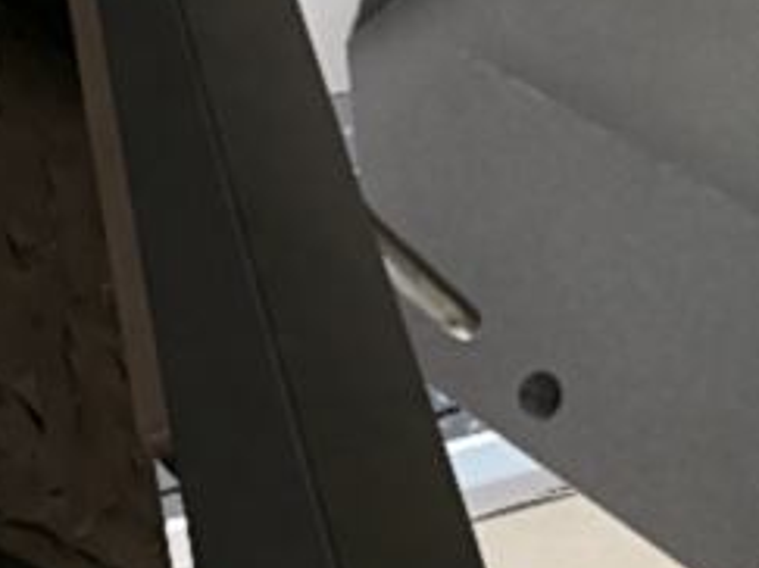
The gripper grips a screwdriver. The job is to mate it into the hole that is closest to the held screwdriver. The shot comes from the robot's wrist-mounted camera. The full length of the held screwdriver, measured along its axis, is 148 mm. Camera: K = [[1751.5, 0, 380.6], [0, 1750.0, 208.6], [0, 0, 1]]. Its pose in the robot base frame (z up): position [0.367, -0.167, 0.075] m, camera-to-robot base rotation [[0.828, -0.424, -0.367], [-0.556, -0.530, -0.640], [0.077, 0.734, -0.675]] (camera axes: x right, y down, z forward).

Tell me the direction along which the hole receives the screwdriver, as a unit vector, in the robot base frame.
[0.00, -0.94, -0.34]

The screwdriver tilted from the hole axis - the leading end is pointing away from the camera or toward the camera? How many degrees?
Away, 3 degrees

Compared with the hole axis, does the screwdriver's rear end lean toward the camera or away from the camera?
Toward

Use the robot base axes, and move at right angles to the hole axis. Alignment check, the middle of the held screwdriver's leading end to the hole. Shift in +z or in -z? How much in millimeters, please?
+z, 2.3 mm

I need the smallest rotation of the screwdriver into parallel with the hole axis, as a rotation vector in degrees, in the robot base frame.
[5, -3, 8]

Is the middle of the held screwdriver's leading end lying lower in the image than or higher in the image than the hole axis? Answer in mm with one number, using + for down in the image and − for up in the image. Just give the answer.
-4.0

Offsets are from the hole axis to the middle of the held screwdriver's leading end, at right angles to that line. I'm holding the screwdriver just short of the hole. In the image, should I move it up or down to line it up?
down

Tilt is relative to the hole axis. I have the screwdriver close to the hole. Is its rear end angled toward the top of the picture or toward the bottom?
Top

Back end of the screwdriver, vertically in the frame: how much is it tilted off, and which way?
9°, up
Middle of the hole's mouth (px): (540, 396)
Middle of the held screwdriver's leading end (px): (478, 334)
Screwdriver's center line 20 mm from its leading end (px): (410, 272)
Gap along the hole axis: 21.1 mm
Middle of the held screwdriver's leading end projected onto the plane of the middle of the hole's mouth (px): (557, 367)
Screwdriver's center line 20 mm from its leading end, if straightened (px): (390, 297)
